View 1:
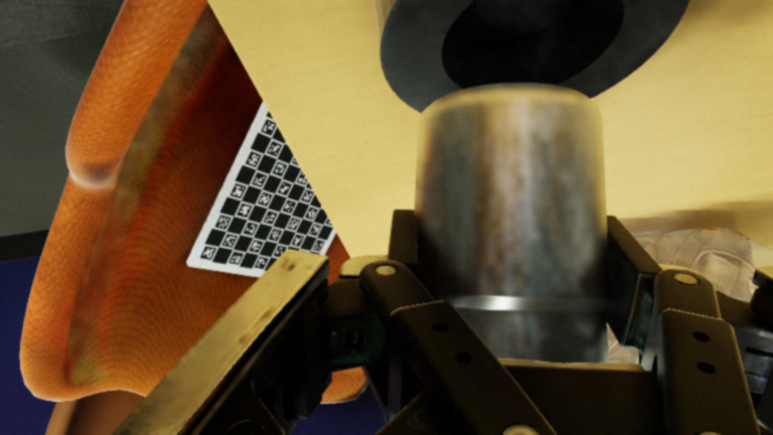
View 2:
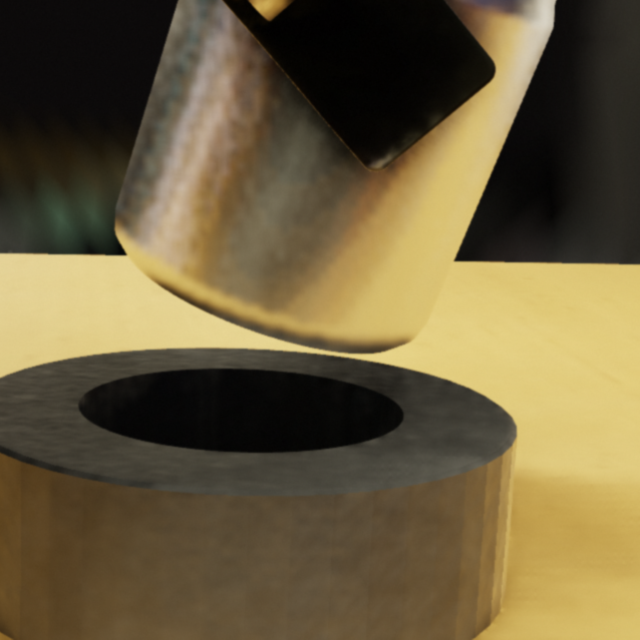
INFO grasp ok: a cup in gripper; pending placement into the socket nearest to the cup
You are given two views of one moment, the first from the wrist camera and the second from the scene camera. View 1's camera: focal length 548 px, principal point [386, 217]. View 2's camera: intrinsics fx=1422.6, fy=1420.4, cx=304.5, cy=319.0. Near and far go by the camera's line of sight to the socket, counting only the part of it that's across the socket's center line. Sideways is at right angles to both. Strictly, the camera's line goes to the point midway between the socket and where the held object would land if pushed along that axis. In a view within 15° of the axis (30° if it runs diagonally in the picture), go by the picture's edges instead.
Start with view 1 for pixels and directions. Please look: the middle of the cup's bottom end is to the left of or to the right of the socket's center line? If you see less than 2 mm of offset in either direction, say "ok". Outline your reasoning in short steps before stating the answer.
Leading end at [506, 109], socket at [530, 41]
Gap along the axis ≈ 22.4 mm
Pushed straight in, it lands at [493, 50]
Its miss has a component of 38.3 px to the left
Scale that way ≈ 3.32 px/mm
Offset = 38.3 / 3.32 = 11.5 mm
So: Left

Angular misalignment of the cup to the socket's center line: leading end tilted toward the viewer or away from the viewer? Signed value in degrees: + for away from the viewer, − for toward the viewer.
-13

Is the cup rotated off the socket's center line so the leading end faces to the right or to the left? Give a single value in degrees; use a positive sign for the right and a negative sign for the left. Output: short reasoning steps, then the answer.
Leading end at [506, 109]
50 mm back along its center line: [507, 276]
If it were straight, that would be at [544, 266]
The difference has a component of 41.5 px to the left
At about 3.71 px/mm, that's 41.5 / 3.71 = 11.2 mm
Its rear end leans asin(11.2 / 50) = 13° that way, so its leading end points to the right
So: 13
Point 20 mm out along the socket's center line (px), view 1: [544, 94]
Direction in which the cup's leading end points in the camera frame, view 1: [0.03, -0.99, 0.12]
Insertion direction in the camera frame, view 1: [-0.11, -0.91, 0.40]
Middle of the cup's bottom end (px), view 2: [263, 291]
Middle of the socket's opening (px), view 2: [242, 406]
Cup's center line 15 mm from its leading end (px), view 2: [293, 206]
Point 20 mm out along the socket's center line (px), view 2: [246, 292]
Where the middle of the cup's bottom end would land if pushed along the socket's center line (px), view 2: [257, 424]

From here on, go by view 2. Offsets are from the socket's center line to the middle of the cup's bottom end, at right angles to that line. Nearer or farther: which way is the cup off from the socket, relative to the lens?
Nearer

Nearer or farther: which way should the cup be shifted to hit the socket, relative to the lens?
Farther
